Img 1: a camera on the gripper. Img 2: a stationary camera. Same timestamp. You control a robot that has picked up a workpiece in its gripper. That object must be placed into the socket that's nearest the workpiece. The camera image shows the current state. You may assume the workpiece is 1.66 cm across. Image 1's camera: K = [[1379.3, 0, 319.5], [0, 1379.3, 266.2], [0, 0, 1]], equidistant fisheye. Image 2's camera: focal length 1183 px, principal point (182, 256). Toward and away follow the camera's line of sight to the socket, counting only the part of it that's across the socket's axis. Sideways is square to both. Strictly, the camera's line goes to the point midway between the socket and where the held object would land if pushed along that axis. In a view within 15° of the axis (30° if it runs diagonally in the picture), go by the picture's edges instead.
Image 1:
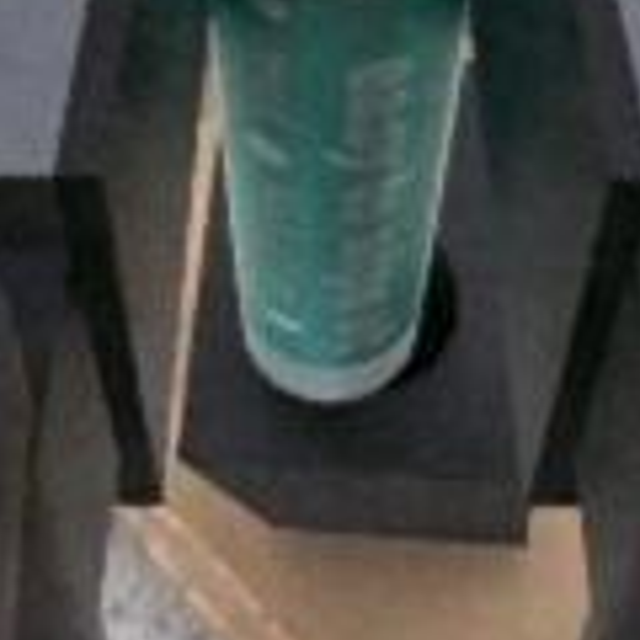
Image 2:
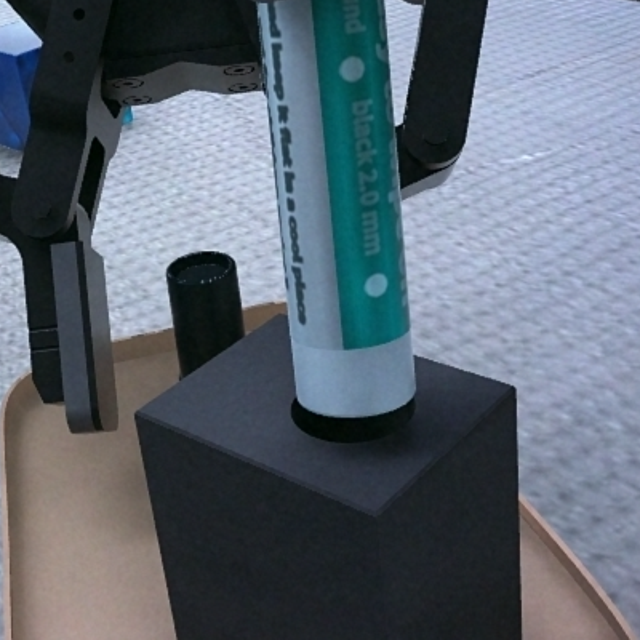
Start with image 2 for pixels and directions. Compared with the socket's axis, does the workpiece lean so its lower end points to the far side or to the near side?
near side

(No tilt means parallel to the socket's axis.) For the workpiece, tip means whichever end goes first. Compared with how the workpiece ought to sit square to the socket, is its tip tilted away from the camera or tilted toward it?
Toward it

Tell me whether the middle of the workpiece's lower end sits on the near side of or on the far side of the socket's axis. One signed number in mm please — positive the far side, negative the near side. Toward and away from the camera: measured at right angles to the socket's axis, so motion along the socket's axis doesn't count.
-4.4

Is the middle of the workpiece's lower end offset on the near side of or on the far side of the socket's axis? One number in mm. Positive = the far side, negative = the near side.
-4.4

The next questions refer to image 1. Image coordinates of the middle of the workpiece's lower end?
(330, 321)

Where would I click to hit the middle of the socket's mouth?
(369, 304)

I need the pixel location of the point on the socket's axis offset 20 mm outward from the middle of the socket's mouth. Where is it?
(343, 238)

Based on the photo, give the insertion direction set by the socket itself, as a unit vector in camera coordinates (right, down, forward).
[0.15, 0.31, 0.94]

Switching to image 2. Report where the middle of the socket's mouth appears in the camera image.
(352, 406)

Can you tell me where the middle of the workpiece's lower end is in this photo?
(356, 394)

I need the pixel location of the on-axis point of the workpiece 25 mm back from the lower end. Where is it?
(340, 223)

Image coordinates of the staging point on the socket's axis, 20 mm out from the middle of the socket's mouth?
(340, 286)

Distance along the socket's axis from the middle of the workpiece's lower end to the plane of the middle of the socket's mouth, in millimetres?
4.9 mm

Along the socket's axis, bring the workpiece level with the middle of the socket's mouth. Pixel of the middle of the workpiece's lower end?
(358, 423)

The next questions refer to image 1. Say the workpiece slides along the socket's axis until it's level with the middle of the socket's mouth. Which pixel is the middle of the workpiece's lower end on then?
(337, 334)

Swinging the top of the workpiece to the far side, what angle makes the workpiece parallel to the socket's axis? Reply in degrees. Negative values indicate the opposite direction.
-2

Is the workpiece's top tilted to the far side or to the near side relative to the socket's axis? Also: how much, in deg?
2 deg to the far side
